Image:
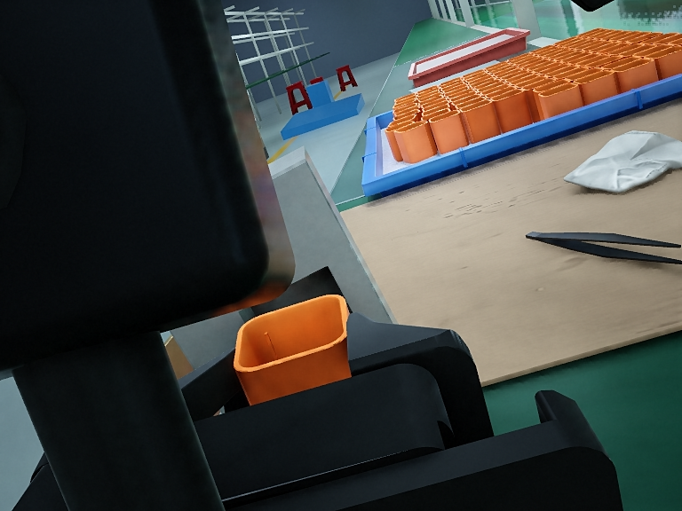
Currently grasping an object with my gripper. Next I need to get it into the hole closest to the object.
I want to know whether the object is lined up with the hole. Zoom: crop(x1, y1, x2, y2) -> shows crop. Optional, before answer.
crop(170, 240, 410, 480)
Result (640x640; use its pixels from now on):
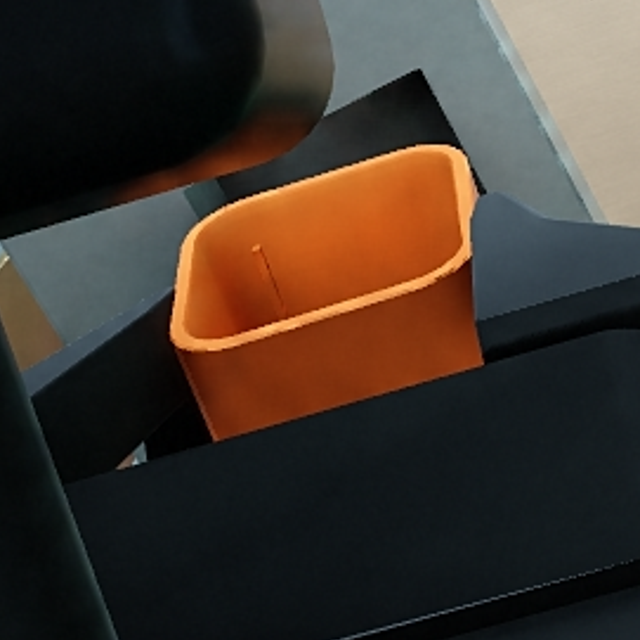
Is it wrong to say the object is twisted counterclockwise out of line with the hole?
Yes
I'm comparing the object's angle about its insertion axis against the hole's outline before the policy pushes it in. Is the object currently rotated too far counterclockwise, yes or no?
No.
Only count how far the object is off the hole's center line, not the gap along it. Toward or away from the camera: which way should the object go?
Away from the camera
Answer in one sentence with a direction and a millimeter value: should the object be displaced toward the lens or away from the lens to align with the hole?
It should be displaced 2 mm away from the lens.
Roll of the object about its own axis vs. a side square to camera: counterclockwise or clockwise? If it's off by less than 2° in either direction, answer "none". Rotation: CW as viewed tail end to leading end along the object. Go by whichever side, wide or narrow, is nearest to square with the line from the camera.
counterclockwise
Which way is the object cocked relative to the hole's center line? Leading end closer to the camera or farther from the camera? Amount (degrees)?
closer, 4.7°
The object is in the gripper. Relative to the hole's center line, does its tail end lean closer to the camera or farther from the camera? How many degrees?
farther, 4.7°
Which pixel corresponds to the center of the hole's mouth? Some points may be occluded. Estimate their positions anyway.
(369, 251)
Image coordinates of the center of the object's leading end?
(372, 306)
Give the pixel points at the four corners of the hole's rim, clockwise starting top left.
(181, 189), (419, 66), (552, 311), (322, 426)
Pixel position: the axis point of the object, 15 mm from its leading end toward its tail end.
(375, 374)
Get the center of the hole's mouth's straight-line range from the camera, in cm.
23.8 cm
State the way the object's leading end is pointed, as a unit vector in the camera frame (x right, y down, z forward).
[-0.06, -0.34, 0.94]
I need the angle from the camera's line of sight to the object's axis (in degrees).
28.0°
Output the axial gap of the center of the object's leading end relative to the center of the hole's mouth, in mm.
22 mm
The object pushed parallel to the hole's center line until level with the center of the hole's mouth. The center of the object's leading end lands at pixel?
(368, 235)
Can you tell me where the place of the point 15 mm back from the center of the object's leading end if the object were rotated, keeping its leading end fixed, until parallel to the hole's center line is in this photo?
(375, 364)
